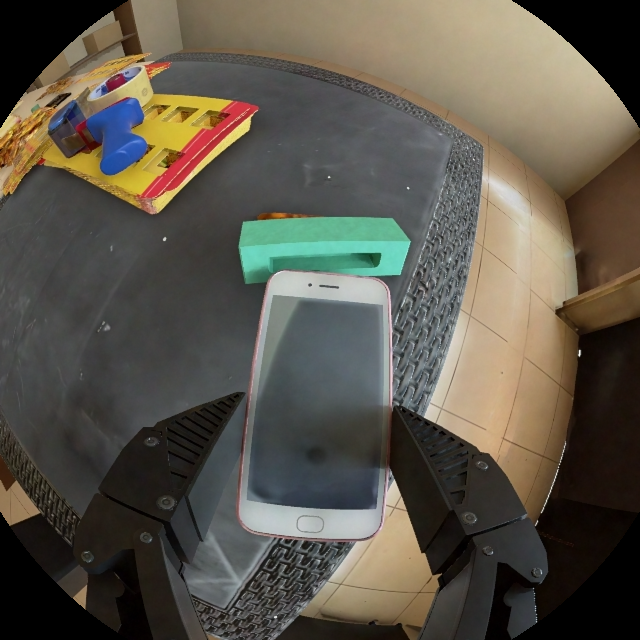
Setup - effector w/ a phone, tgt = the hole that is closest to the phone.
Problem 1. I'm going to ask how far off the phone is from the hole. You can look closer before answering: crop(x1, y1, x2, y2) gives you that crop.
crop(180, 180, 570, 570)
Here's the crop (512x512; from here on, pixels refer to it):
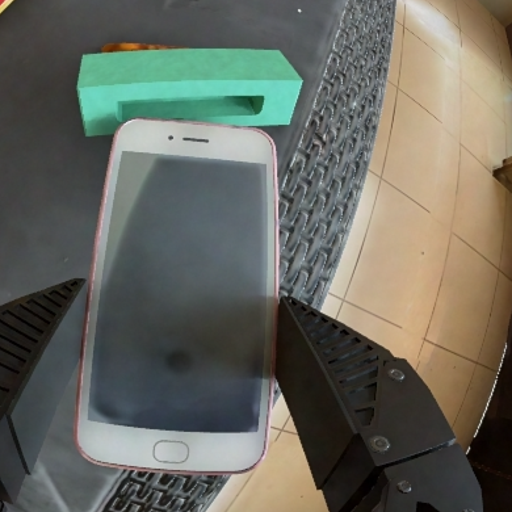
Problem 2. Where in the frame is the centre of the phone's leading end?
(196, 126)
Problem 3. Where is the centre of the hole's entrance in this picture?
(192, 107)
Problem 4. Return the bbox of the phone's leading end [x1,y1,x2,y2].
[130, 114, 263, 139]
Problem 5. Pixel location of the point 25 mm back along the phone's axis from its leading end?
(192, 177)
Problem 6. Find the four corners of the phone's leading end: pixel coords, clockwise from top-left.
(130, 114), (263, 126), (258, 139), (132, 127)
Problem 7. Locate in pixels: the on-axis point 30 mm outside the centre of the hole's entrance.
(205, 152)
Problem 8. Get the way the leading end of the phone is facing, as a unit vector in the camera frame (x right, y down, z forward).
[0.08, -0.91, 0.40]
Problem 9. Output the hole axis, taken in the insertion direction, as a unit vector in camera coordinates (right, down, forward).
[-0.15, -0.75, 0.64]
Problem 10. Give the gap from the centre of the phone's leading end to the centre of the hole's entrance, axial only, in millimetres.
11
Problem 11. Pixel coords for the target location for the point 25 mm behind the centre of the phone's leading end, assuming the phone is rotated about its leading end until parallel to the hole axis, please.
(208, 167)
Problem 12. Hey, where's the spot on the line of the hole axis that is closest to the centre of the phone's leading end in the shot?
(196, 122)
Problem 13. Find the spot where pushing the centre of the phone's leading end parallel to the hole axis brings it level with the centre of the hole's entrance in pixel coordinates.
(192, 111)
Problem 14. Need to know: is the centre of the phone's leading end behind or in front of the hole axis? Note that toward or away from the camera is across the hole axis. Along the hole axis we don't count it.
behind
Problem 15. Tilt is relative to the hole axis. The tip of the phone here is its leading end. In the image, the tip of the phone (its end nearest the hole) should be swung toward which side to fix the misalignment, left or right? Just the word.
left
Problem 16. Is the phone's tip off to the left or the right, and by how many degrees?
The right, 17°
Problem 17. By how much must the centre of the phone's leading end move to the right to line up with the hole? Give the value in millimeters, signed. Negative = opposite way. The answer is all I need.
1
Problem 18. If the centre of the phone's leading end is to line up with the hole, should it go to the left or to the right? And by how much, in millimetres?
1 mm right
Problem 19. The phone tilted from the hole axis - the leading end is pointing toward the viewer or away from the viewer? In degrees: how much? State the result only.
13° toward
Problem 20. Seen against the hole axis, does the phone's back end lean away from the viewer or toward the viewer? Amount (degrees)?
13° away
